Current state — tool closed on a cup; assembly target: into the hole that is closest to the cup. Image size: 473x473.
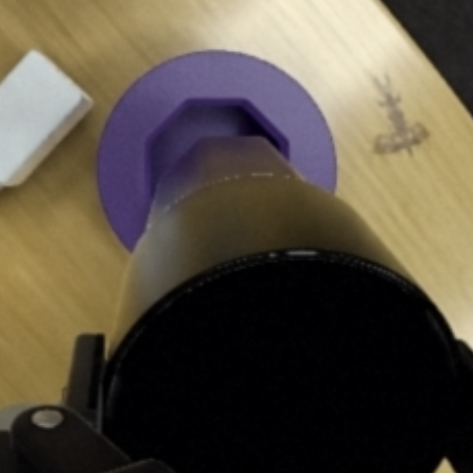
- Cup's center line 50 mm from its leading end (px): (246, 262)
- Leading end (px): (230, 204)
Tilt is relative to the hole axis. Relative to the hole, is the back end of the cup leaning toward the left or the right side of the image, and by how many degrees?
Toward the right side, 3 degrees
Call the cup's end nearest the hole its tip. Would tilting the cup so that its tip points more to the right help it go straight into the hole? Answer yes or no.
yes
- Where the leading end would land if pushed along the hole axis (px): (225, 198)
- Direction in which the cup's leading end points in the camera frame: [0.02, -0.45, 0.89]
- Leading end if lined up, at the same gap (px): (221, 171)
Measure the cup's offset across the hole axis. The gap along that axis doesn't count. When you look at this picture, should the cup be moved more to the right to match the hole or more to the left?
left
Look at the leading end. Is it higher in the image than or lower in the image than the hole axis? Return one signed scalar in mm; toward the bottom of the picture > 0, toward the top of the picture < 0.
11.8
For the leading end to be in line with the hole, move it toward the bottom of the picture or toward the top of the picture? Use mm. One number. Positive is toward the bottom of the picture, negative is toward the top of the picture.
-11.8
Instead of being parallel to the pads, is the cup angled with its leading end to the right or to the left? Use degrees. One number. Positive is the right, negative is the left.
1
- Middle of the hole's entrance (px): (217, 170)
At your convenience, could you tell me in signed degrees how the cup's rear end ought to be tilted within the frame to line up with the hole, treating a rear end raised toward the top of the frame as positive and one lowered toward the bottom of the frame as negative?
+17°
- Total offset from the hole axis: 12.3 mm
